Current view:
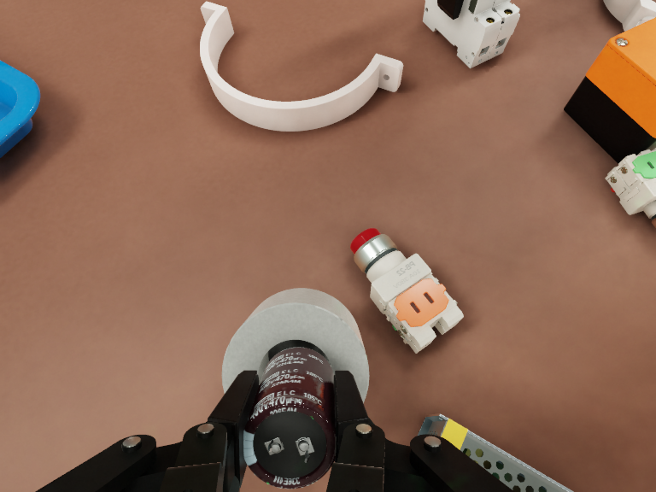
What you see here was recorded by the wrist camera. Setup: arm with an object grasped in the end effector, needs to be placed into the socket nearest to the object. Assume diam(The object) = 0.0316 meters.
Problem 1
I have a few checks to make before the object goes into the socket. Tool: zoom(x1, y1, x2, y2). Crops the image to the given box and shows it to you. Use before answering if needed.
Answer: zoom(230, 322, 400, 492)
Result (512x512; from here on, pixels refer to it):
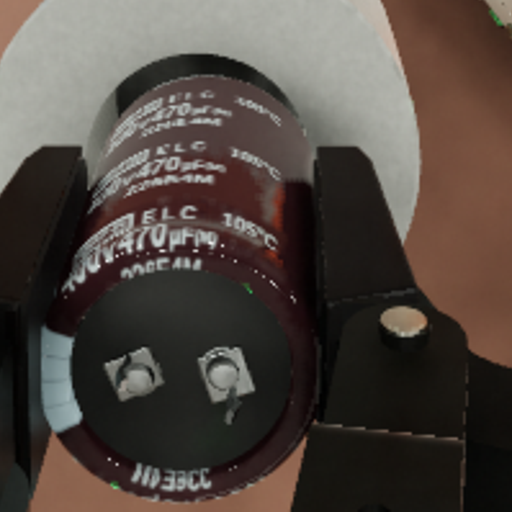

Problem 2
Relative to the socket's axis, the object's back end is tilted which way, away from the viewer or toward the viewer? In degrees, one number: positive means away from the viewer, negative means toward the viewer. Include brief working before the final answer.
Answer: Leading end at [207, 176]
50 mm back along its center line: [177, 396]
If it were straight, that would be at [172, 363]
The difference has a component of 32.1 px away from the viewer
At about 9.23 px/mm, that's 32.1 / 9.23 = 3.5 mm
Its back end leans asin(3.5 / 50) = 4° that way, so its leading end points toward the viewer
Answer: +4

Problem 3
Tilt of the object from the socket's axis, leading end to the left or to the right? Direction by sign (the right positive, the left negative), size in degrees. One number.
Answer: -1

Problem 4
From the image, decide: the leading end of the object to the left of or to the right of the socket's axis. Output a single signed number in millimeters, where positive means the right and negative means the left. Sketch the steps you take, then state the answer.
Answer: Leading end at [207, 176], socket at [197, 163]
Gap along the axis ≈ 5.6 mm
Pushed straight in, it lands at [210, 161]
Its miss has a component of 12.3 px to the right
Scale that way ≈ 6.62 px/mm
Offset = 12.3 / 6.62 = 1.9 mm
Answer: +1.9
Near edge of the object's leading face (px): [228, 74]
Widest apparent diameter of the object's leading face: 216 px
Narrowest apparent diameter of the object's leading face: 203 px
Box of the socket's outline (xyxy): [86, 53, 309, 272]
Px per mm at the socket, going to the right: 6.6
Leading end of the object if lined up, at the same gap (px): [194, 178]
